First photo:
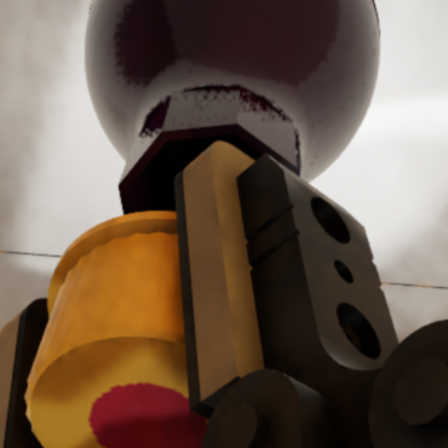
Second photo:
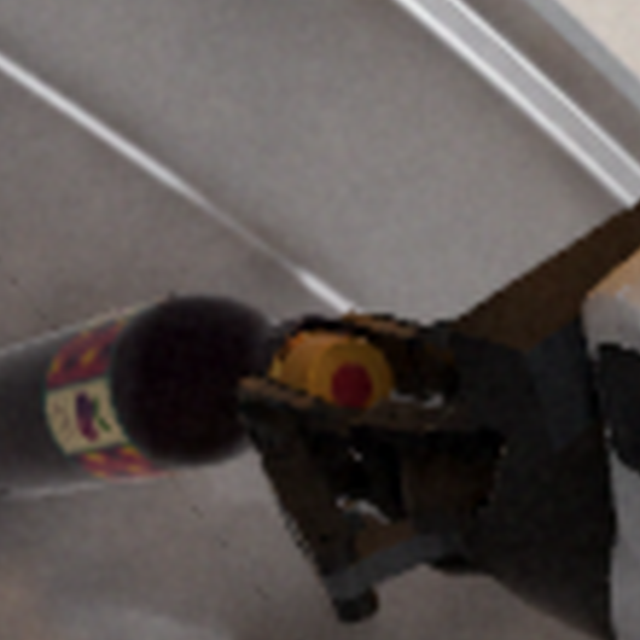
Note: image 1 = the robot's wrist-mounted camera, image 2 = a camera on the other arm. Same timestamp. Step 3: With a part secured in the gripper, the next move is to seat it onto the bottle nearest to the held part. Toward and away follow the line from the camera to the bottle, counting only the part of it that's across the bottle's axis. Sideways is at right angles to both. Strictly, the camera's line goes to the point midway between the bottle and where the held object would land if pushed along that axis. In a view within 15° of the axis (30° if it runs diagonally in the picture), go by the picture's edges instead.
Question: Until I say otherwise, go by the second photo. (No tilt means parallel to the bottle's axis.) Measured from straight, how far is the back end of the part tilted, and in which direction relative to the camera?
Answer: 5.7°, toward the camera

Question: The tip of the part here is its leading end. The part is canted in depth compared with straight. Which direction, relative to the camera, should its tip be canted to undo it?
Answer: Toward the camera

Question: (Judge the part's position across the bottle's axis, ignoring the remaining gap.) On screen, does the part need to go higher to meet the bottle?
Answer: Yes

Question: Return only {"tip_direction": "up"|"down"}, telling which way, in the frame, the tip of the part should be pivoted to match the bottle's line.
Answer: {"tip_direction": "down"}

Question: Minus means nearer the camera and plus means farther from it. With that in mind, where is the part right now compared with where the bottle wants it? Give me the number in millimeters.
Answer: -9.3 mm

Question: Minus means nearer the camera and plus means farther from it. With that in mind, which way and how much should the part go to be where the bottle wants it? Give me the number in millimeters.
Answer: +9.3 mm
